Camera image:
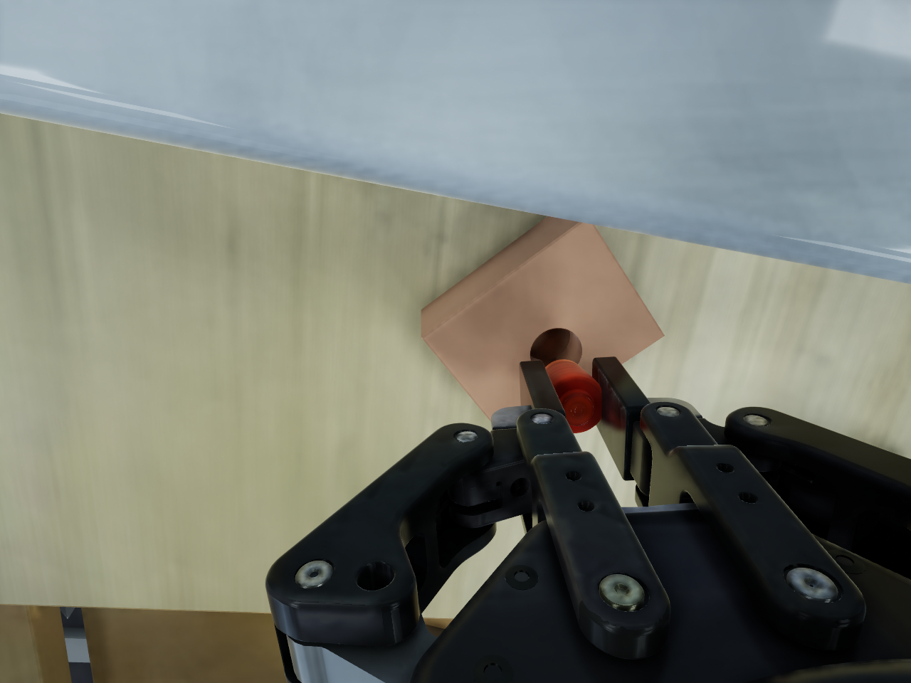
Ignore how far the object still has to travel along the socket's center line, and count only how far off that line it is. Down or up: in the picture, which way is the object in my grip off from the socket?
down
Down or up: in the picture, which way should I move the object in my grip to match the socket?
up
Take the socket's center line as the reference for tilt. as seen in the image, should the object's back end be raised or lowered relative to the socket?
it should be lowered.
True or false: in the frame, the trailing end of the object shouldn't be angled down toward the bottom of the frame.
False
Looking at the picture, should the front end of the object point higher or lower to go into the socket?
higher
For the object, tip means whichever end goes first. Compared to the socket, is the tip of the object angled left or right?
Right.
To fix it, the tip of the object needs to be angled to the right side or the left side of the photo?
It needs to be angled to the left side.
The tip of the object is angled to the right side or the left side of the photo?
It is angled to the right side.
